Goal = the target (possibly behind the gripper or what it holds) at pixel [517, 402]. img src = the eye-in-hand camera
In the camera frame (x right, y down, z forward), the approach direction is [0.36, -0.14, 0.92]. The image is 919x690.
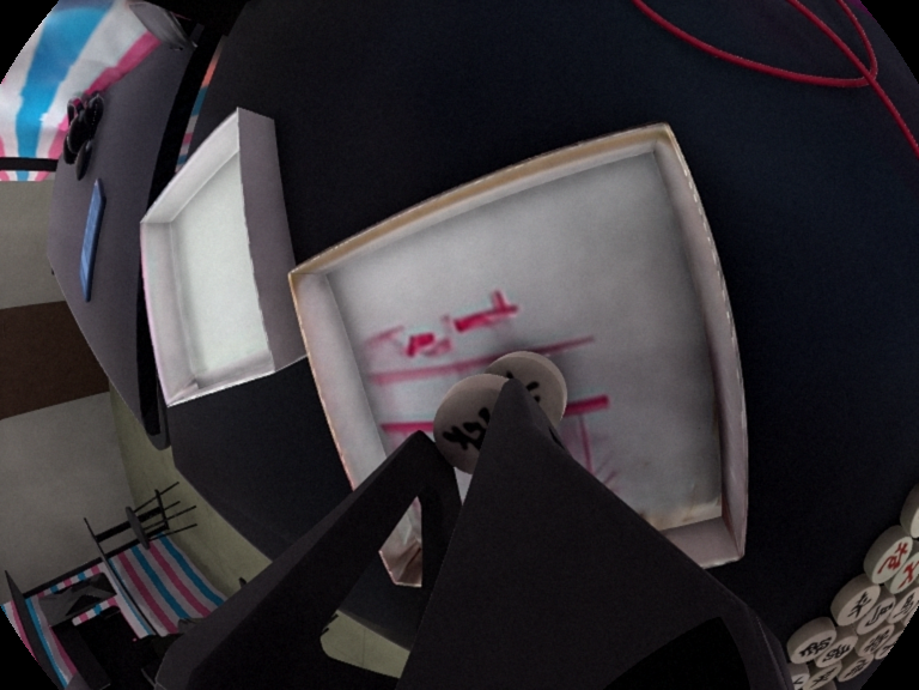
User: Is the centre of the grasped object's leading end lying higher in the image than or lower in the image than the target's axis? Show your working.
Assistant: Leading end at (487, 417), target at (517, 402)
Gap along the axis ≈ 5.6 mm
Pushed straight on, it lands at (493, 411)
Its miss has a component of 11.2 px toward the bottom of the picture
Scale that way ≈ 3.31 px/mm
Offset = 11.2 / 3.31 = 3.4 mm
Answer: Lower

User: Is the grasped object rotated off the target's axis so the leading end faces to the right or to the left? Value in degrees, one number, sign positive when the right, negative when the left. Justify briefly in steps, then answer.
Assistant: Leading end at (487, 417)
10 mm back along its center line: (483, 435)
If it were straight, that would be at (475, 430)
The difference has a component of 7.2 px to the right
At about 3.81 px/mm, that's 7.2 / 3.81 = 1.9 mm
Its back end leans asin(1.9 / 10) = 11° that way, so its leading end points to the left
Answer: -11

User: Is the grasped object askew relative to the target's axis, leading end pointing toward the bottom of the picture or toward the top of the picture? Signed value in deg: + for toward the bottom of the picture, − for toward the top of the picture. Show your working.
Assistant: Leading end at (487, 417)
10 mm back along its center line: (483, 435)
If it were straight, that would be at (475, 430)
The difference has a component of 4.6 px toward the bottom of the picture
At about 3.64 px/mm, that's 4.6 / 3.64 = 1.3 mm
Its back end leans asin(1.3 / 10) = 7° that way, so its leading end points toward the top of the picture
Answer: -7
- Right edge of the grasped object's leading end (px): (535, 418)
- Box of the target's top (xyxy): [474, 356, 563, 445]
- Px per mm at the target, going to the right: 3.5
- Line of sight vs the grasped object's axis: 28°
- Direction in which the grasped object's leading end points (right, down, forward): [0.18, -0.27, 0.95]
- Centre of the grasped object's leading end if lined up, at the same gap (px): (513, 408)
